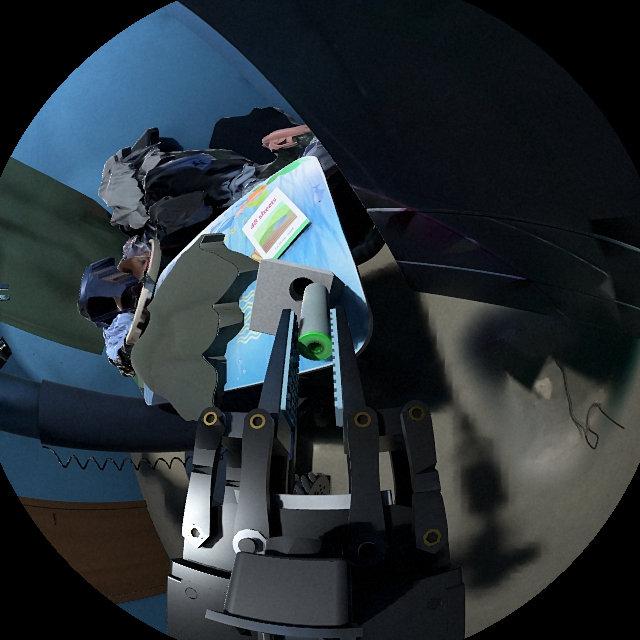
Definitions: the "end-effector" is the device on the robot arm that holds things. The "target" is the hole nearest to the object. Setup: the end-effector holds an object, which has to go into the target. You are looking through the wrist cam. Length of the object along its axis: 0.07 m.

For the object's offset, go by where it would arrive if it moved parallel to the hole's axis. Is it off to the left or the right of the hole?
right
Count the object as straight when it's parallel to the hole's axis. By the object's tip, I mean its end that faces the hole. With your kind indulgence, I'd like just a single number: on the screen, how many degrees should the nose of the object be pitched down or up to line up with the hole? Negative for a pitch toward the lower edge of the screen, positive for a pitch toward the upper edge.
-16°
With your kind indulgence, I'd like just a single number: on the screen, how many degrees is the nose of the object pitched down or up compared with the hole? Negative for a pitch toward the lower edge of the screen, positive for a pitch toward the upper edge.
+16°
